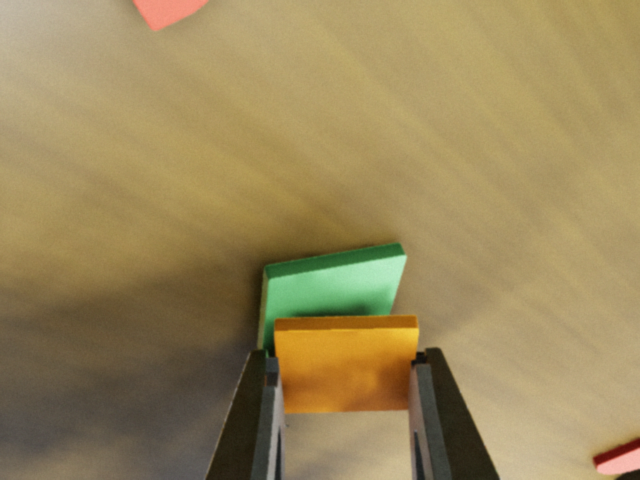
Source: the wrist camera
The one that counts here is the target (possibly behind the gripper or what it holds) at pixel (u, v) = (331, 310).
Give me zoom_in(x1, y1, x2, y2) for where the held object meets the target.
zoom_in(180, 190, 470, 480)
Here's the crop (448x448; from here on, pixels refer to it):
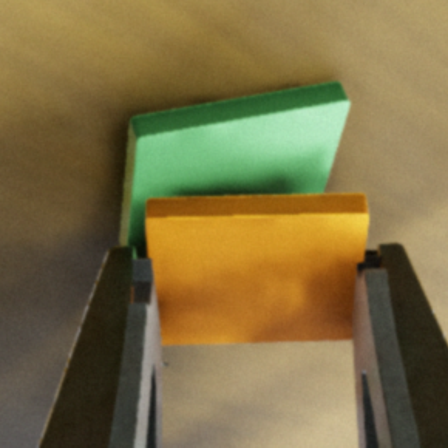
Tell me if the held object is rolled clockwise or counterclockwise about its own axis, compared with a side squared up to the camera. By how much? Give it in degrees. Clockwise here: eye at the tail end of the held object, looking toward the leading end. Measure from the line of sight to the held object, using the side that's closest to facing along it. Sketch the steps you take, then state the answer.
Across its leading end, its midline runs from [150, 264] to [358, 259]
Square to the camera, that would run from [150, 267] to [358, 256]
So it's rolled about 3° clockwise
Answer: 3 degrees clockwise
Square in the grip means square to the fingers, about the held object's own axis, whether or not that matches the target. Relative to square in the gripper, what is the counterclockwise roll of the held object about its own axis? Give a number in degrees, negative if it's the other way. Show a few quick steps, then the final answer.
Across its leading end, its midline runs from [150, 264] to [358, 259]
Square in the fingers, that would run from [150, 265] to [358, 257]
So it's rolled about 2° clockwise
Answer: -2
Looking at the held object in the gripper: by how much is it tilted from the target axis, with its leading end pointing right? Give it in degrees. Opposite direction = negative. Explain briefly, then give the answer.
Leading end at [254, 261]
10 mm back along its center line: [258, 333]
If it were straight, that would be at [282, 335]
The difference has a component of 21.6 px left
At about 8.84 px/mm, that's 21.6 / 8.84 = 2.4 mm
Its tail end leans asin(2.4 / 10) = 14° that way, so its leading end points right
Answer: 14
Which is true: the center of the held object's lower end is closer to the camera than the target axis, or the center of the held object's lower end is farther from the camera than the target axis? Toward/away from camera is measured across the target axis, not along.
Farther
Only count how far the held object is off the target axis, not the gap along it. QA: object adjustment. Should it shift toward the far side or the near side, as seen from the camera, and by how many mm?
Near side, 8.2 mm
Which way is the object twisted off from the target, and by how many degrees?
Counterclockwise, 6°
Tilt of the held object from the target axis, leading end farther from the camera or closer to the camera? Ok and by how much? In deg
10 degrees farther
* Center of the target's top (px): [234, 186]
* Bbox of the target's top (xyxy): [124, 100, 353, 265]
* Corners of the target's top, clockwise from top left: [136, 139], [353, 100], [314, 226], [124, 265]
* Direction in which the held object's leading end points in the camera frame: [-0.02, -0.70, 0.72]
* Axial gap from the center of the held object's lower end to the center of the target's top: 5.6 mm
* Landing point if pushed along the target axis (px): [239, 223]
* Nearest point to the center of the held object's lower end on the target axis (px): [249, 226]
